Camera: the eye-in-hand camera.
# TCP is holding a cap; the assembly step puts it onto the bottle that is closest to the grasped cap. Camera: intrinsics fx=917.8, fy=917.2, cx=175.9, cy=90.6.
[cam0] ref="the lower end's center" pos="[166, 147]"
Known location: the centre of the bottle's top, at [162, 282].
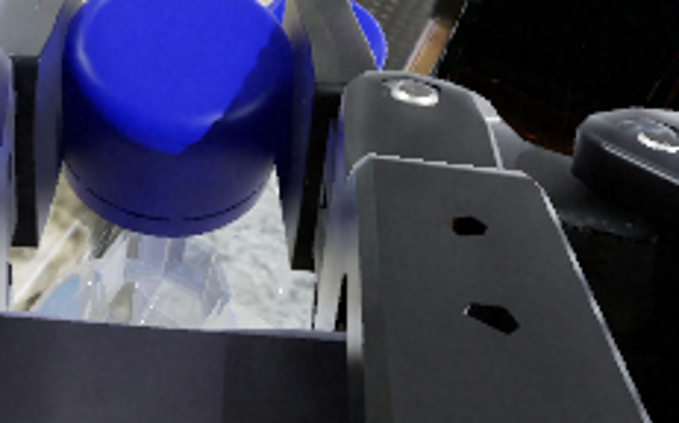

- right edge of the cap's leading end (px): [273, 163]
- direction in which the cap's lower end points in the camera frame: [-0.10, 0.66, 0.74]
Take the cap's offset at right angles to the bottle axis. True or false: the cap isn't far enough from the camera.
True
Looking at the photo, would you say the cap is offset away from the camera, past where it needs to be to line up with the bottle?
No
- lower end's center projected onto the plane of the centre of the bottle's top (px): [146, 294]
